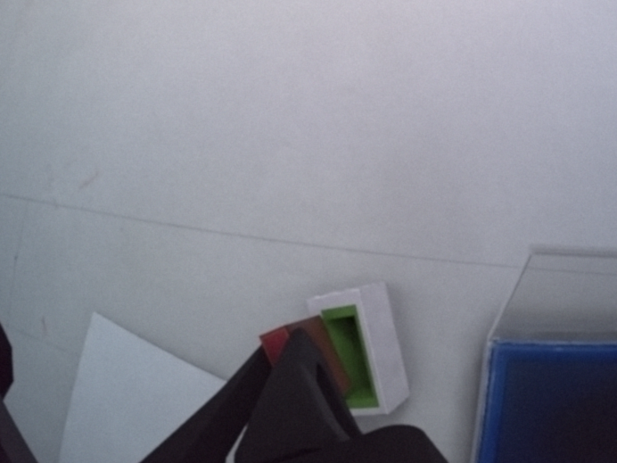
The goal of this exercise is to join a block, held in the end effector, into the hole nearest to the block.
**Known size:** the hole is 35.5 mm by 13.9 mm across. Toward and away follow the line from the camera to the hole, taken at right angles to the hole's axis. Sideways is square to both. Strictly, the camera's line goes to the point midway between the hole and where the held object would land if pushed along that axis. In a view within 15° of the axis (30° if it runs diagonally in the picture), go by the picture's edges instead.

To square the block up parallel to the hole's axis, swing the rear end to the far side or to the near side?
Far side

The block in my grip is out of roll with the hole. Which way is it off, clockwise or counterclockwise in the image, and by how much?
Counterclockwise, by 12°.

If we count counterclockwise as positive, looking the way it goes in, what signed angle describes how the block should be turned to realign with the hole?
-12°

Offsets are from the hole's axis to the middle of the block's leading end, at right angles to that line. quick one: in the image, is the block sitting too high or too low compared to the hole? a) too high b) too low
a

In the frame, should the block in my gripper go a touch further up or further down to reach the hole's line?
down

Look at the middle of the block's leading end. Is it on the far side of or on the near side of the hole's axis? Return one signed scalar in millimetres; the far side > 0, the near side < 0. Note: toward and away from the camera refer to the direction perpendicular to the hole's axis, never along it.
6.3

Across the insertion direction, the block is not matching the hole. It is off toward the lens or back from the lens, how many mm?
Back from the lens, 6.3 mm.

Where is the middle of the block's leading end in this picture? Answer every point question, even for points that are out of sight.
x=325, y=353

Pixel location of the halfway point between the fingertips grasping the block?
x=291, y=346

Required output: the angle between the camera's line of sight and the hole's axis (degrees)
34

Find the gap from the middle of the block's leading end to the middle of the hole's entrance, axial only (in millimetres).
4.7

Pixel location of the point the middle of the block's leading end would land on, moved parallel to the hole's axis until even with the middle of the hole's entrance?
x=331, y=351
